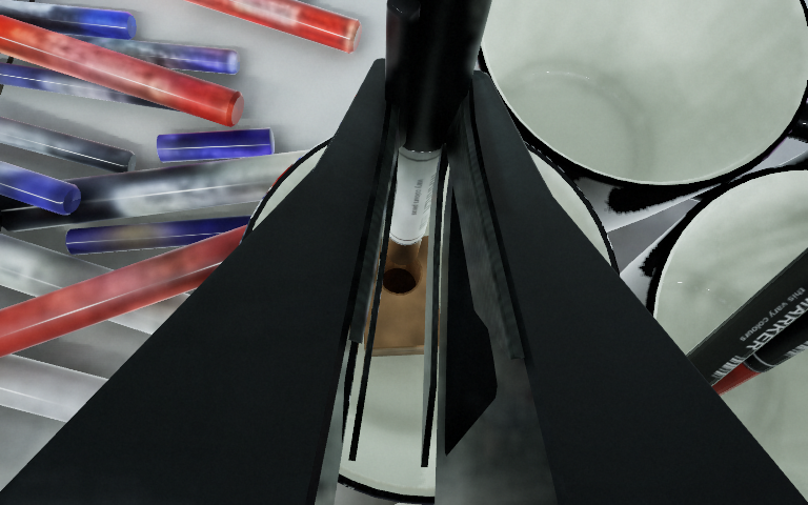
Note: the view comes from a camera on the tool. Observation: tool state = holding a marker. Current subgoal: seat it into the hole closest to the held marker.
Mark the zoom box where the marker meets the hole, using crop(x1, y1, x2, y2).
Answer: crop(330, 200, 480, 350)
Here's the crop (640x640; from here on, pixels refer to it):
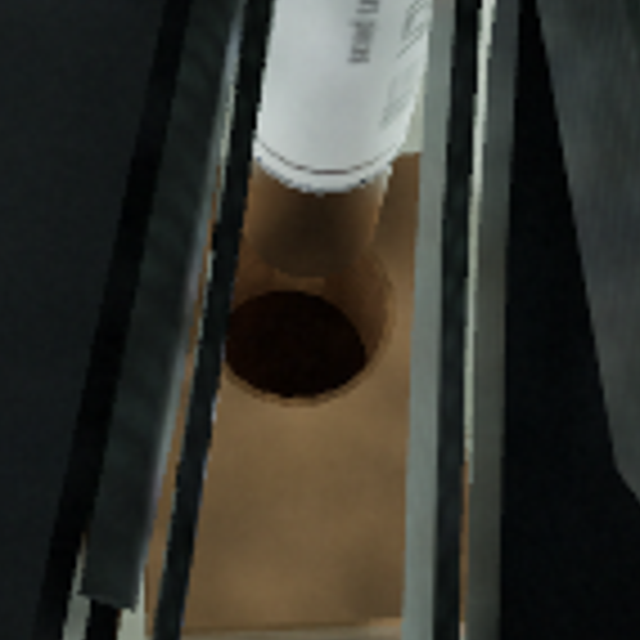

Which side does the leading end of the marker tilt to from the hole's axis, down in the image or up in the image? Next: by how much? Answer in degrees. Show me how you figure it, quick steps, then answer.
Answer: Leading end at [308, 214]
30 mm back along its center line: [326, 101]
If it were straight, that would be at [326, 101]
The difference has a component of 0.0 px down in the image
At about 15.05 px/mm, that's 0.0 / 15.05 = 0.0 mm
Its top leans asin(0.0 / 30) = 0° that way
Answer: 0 degrees

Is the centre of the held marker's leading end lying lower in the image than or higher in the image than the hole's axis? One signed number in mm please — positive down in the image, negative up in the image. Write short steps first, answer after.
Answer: Leading end at [308, 214], hole at [296, 309]
Gap along the axis ≈ 2.7 mm
Pushed straight in, it lands at [307, 222]
Its miss has a component of 87.2 px up in the image
Scale that way ≈ 12.91 px/mm
Offset = 87.2 / 12.91 = 6.8 mm
Answer: -6.8

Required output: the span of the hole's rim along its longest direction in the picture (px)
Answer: 181 px

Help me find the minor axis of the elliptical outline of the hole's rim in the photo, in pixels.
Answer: 174 px

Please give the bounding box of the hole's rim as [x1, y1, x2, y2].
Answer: [206, 222, 386, 397]

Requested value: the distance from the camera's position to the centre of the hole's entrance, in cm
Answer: 19.8 cm

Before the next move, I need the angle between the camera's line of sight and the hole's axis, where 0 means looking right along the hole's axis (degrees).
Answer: 12 degrees

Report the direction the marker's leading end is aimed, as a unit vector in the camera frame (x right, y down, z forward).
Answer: [-0.04, 0.24, 0.97]

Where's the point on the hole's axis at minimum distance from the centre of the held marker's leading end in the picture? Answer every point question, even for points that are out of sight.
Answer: [297, 302]
